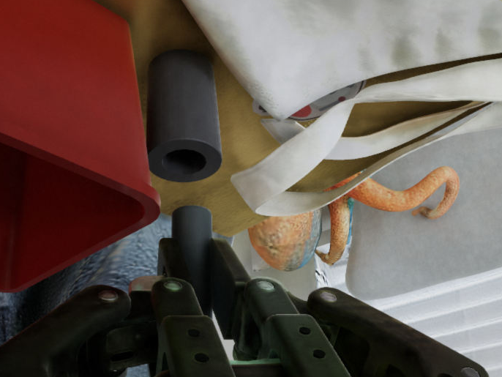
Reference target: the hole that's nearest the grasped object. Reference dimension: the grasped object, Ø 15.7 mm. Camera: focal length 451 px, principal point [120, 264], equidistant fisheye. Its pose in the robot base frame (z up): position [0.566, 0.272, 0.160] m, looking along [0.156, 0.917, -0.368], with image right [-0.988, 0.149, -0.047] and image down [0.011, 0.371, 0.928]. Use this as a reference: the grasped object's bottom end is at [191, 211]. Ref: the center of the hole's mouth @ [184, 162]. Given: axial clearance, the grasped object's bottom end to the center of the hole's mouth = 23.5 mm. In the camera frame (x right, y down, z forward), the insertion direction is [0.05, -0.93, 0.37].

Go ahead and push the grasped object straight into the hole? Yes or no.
No. Tilt the grasped object's rear end 8° closer to the camera, pivoting on its leading end. Move the grasped object 2.6 mm left. Then guide it straight in.

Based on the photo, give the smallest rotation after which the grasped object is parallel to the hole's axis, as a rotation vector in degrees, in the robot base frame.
[8, -1, 0]

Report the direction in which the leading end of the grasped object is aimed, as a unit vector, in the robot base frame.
[-0.01, -0.13, -0.99]

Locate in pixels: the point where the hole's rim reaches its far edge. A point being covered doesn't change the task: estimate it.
[184, 174]

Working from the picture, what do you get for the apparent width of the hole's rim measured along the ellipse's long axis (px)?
45 px

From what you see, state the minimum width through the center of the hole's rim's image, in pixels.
25 px

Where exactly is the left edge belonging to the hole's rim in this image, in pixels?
[161, 162]

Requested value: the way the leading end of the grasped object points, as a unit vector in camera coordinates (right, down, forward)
[0.04, -0.97, 0.24]

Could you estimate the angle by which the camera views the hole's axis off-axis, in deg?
55°

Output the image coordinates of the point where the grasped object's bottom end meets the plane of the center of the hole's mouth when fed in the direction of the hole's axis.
[190, 162]

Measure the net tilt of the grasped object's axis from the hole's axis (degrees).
8°
